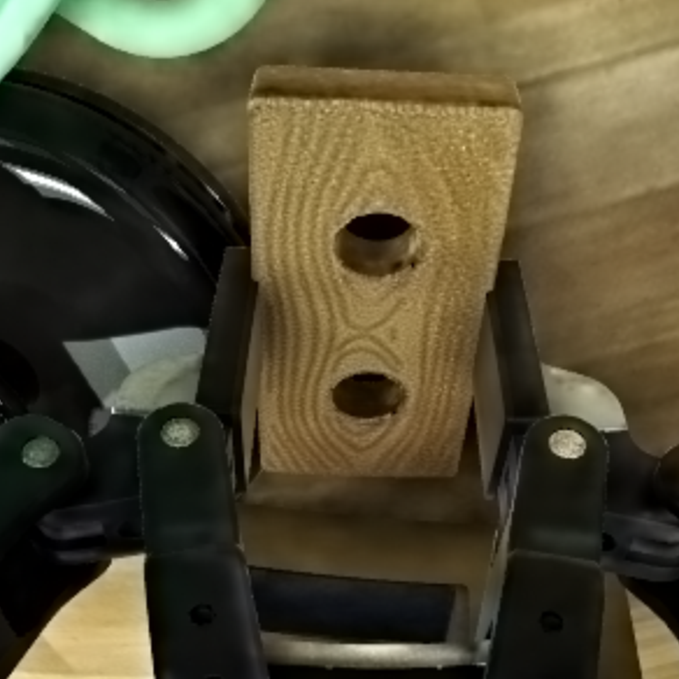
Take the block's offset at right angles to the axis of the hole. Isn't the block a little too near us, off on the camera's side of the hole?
No
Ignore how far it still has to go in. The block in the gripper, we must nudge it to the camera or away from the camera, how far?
To the camera, 17.5 mm.
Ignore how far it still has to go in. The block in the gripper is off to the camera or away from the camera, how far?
Away from the camera, 17.5 mm.
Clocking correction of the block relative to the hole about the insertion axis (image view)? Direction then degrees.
CW 5 deg
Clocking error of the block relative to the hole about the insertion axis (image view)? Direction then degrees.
CCW 5 deg
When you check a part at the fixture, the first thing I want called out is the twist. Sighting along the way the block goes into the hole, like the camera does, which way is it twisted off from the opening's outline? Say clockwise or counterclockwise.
counterclockwise
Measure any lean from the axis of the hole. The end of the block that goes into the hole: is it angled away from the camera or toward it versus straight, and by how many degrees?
Away from the camera, 10°
